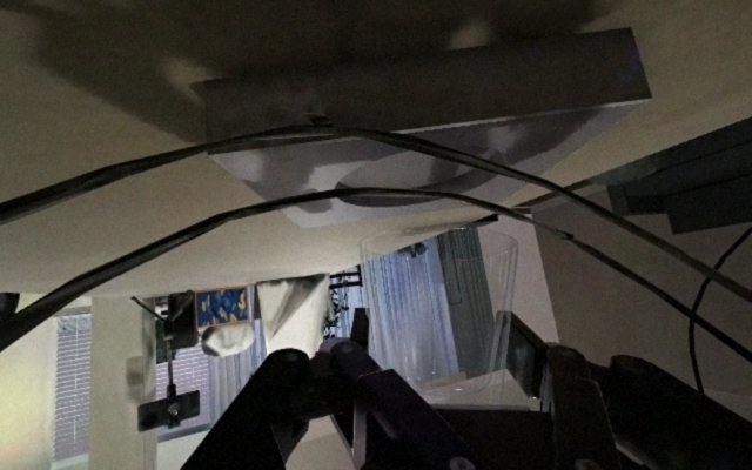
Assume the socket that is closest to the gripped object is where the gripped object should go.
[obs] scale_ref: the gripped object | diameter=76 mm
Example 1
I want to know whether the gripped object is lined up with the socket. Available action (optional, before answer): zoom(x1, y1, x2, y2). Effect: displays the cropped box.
zoom(250, 80, 610, 440)
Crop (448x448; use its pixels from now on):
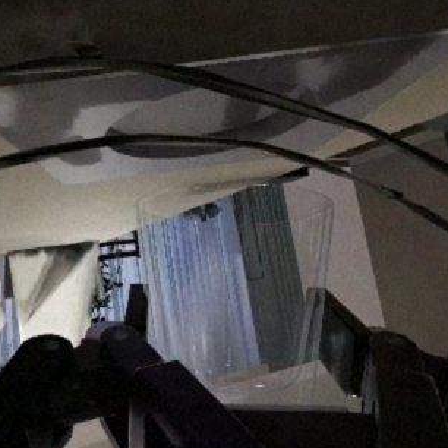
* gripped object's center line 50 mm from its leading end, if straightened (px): [251, 338]
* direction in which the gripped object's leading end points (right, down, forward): [0.04, -0.97, 0.24]
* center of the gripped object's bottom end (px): [229, 208]
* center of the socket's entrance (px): [209, 129]
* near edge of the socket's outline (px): [200, 87]
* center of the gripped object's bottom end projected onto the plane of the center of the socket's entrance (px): [218, 138]
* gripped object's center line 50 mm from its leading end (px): [231, 341]

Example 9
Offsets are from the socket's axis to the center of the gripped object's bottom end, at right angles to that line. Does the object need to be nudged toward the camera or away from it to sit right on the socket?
Toward it

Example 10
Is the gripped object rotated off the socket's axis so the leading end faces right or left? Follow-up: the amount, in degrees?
right, 9°

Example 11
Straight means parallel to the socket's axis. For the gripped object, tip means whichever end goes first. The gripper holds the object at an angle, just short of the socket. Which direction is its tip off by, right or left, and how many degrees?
Right, 9 degrees

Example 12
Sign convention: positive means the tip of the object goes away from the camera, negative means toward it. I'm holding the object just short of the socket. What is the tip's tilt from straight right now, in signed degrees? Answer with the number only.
6

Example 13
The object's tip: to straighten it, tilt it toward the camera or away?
Toward, by 6°.
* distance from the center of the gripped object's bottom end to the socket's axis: 15.0 mm
